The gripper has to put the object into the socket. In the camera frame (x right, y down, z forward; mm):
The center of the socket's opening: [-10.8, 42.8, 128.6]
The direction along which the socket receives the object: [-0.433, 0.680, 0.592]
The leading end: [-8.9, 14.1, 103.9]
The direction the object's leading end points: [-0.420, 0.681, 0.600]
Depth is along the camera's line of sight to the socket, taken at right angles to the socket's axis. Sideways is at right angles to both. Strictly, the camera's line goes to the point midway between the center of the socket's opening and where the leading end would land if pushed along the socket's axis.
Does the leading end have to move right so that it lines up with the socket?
yes
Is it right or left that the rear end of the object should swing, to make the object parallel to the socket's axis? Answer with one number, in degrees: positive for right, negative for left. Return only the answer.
1
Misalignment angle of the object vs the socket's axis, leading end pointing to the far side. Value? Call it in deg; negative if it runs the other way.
1
